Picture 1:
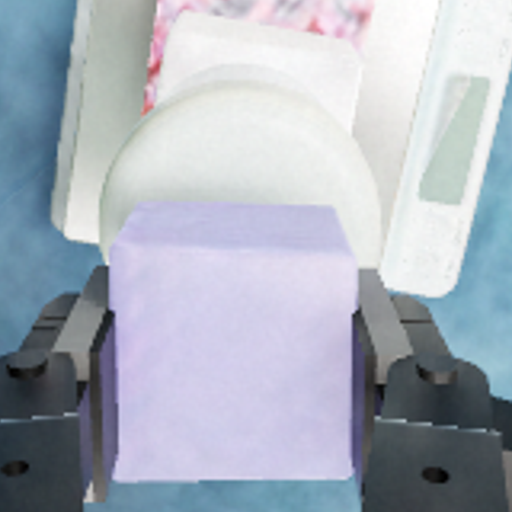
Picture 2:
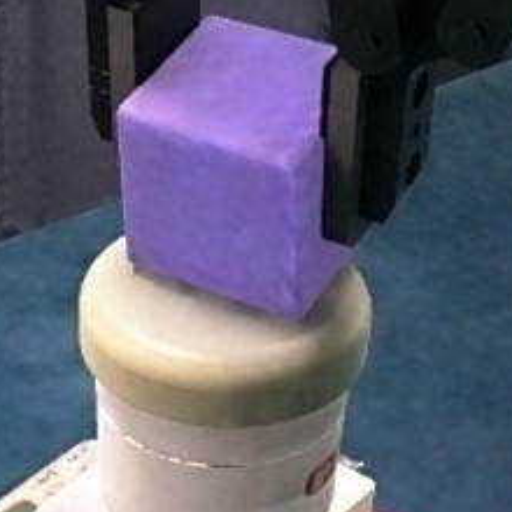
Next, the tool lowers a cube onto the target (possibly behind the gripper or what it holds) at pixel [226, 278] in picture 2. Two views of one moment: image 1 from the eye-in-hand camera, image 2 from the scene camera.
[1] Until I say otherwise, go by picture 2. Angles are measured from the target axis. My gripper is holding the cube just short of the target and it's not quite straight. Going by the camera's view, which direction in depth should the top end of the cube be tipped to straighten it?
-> Away from the camera

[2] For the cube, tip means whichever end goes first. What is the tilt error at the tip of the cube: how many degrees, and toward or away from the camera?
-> 7° away from the camera

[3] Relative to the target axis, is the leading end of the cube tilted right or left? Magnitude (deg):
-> right, 3°

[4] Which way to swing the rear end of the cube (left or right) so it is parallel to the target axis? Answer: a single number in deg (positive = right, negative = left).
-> 3

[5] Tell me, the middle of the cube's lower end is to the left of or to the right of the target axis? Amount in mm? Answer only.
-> right, 4.6 mm

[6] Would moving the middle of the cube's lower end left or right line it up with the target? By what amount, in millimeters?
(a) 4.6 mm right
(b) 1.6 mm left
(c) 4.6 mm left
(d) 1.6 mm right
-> c

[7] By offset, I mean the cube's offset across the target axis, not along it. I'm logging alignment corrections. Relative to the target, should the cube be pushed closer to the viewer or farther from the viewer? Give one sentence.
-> It should be pushed closer to the viewer.

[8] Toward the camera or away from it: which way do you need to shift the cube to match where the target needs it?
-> Toward
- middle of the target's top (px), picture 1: (238, 236)
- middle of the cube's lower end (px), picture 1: (236, 292)
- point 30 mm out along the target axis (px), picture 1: (236, 310)
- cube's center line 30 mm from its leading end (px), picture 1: (234, 355)
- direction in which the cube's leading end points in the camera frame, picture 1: [0.04, -0.11, 0.99]
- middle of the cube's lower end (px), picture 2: (253, 240)
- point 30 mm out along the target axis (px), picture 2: (233, 137)
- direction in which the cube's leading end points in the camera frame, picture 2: [0.02, 0.71, 0.70]
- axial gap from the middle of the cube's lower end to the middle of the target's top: 3.1 mm
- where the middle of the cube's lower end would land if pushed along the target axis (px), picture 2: (252, 254)
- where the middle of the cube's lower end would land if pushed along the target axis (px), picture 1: (236, 285)

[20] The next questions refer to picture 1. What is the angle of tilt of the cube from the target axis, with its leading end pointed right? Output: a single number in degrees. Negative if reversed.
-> 0
